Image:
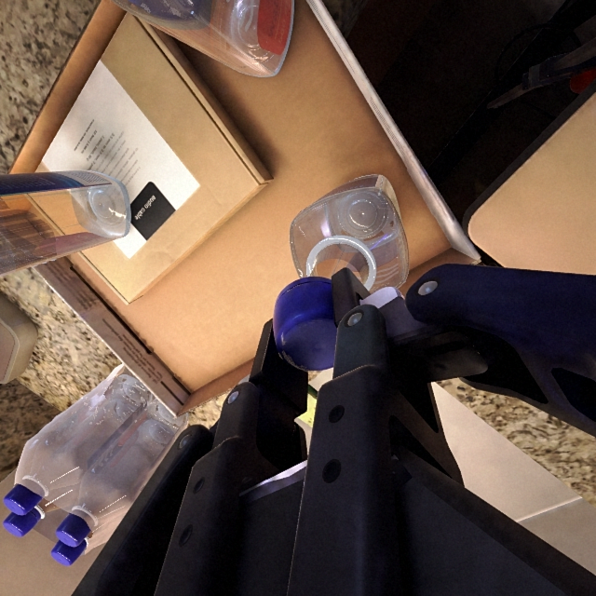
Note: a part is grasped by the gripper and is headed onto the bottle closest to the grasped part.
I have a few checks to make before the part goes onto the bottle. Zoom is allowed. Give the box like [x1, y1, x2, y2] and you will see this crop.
[260, 240, 400, 380]
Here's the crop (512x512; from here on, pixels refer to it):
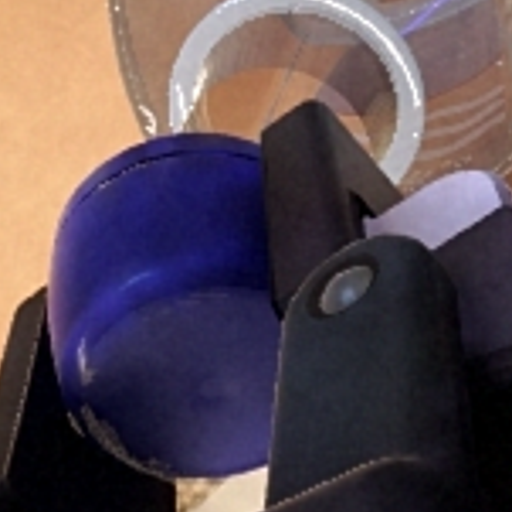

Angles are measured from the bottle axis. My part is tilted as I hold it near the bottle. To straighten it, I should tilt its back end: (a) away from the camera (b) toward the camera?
b

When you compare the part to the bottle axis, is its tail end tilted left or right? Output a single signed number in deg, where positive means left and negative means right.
-21

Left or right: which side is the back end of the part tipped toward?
Right

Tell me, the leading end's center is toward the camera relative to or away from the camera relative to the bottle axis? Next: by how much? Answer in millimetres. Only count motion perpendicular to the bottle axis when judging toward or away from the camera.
Away, 6.6 mm

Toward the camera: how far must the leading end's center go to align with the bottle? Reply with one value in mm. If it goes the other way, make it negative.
+6.6

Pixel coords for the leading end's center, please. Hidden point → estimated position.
[189, 243]

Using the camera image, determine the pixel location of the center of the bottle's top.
[271, 163]

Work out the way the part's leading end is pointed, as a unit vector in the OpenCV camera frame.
[-0.06, -0.59, 0.80]

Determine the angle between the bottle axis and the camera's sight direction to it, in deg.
24°

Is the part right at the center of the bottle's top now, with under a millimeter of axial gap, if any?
No

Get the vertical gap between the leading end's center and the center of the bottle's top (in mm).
13.5 mm

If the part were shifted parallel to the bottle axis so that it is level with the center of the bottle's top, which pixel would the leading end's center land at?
[213, 193]

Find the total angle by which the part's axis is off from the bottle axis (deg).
21°
